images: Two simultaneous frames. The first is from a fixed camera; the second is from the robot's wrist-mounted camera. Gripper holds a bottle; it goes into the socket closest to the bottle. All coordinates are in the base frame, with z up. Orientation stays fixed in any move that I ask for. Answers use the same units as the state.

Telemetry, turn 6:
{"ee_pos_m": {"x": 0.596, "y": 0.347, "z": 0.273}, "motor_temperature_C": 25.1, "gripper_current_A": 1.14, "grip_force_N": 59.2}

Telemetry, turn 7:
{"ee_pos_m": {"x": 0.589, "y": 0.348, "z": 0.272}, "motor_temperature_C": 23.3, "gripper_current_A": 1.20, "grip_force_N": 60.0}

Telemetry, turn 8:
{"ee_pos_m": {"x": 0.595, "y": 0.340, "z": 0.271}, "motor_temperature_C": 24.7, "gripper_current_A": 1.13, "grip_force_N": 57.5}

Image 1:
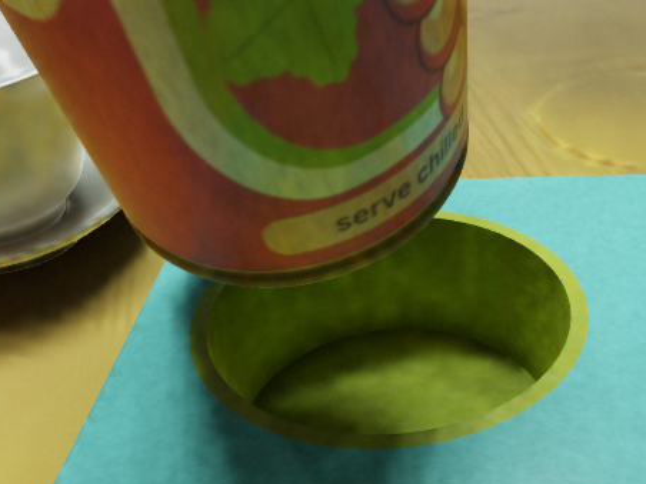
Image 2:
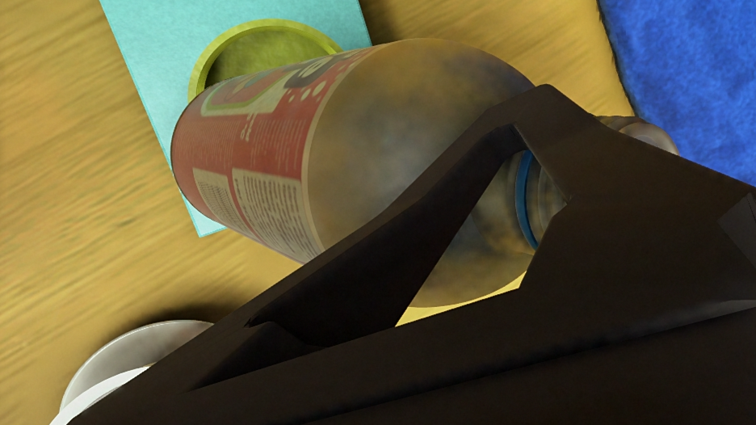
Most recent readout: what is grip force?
57.5 N
